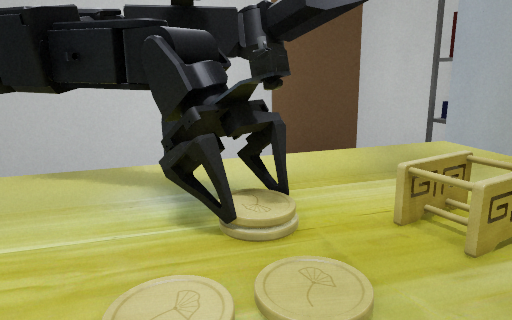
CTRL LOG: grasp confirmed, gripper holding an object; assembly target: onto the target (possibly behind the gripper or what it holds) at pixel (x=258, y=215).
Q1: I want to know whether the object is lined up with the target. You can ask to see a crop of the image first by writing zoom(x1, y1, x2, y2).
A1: zoom(160, 150, 300, 290)
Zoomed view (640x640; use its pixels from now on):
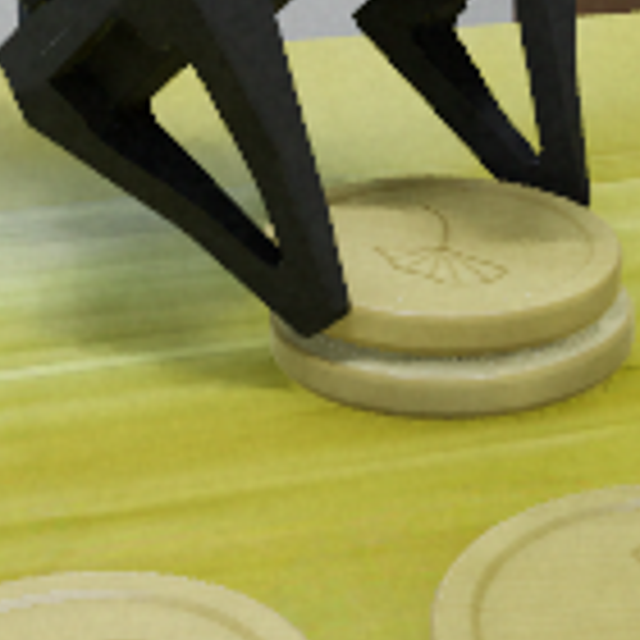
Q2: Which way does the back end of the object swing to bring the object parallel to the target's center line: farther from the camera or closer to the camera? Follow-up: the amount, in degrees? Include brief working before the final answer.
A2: If it were straight, the object would be seen about 68° from end-on
It's seen about 66° from end-on
Its back end leans 68 - 66 = 2° closer to the camera, so its lower end points farther from the camera
Answer: farther, 2°
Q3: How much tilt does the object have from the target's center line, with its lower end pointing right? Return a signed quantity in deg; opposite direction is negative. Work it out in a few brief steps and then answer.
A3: Lower end at (440, 277)
10 mm back along its center line: (442, 234)
If it were straight, that would be at (439, 233)
The difference has a component of 2.4 px right
At about 4.68 px/mm, that's 2.4 / 4.68 = 0.5 mm
Its back end leans asin(0.5 / 10) = 3° that way, so its lower end points left
Answer: -3
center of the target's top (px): (451, 300)
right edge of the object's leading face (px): (618, 281)
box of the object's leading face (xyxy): [261, 210, 619, 359]
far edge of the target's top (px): (449, 236)
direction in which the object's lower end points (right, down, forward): [-0.03, 0.96, 0.28]
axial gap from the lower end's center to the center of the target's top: 3.1 mm
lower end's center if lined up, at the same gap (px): (451, 286)
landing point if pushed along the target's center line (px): (440, 290)
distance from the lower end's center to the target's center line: 5.7 mm
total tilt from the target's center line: 4°
